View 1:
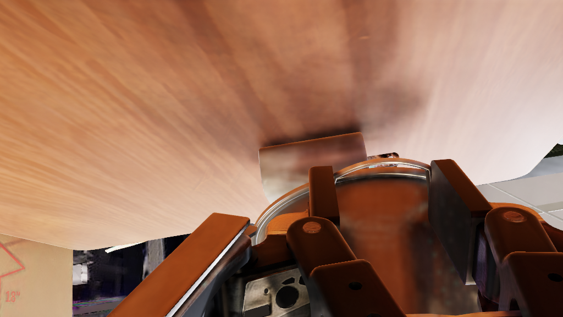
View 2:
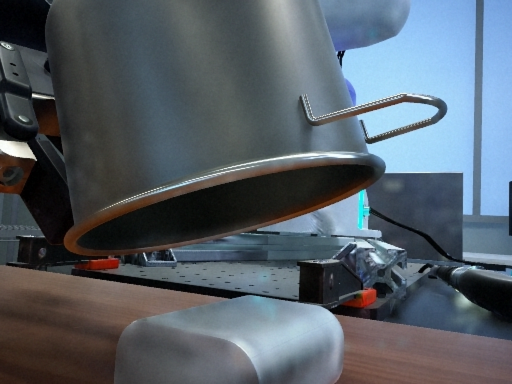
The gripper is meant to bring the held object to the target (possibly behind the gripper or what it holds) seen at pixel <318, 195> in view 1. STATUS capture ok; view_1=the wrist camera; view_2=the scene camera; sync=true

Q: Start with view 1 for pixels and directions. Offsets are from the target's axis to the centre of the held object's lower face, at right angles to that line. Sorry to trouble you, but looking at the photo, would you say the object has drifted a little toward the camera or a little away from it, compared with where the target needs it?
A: toward
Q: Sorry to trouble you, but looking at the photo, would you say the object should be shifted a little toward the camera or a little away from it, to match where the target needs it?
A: away
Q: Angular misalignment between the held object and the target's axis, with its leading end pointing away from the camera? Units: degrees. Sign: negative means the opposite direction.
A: 19
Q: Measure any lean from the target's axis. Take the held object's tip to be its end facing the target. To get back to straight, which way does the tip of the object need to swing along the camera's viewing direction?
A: Toward the camera
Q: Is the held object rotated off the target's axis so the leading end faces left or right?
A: right
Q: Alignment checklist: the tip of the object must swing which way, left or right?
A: left
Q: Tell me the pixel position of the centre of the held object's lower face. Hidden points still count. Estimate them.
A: x=365, y=234
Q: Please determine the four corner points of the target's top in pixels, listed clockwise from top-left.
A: x=263, y=195, x=371, y=178, x=368, y=195, x=272, y=209
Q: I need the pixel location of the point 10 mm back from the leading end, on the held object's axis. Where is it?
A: x=368, y=256
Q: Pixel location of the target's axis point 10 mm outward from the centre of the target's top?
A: x=321, y=216
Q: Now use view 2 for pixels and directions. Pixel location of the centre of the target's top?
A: x=242, y=311
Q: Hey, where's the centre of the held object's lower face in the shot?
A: x=231, y=218
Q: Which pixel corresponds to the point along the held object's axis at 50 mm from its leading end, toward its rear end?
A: x=197, y=76
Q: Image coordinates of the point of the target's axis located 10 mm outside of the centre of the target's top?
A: x=244, y=272
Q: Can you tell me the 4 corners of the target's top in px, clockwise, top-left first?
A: x=129, y=316, x=242, y=293, x=331, y=307, x=241, y=342
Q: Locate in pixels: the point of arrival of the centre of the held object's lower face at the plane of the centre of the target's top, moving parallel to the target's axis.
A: x=226, y=295
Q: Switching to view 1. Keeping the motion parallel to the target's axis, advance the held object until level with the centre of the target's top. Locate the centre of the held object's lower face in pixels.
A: x=355, y=180
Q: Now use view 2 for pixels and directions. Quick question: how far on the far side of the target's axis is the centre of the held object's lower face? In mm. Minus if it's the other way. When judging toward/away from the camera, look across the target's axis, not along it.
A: 23.6
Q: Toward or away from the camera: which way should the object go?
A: Toward the camera
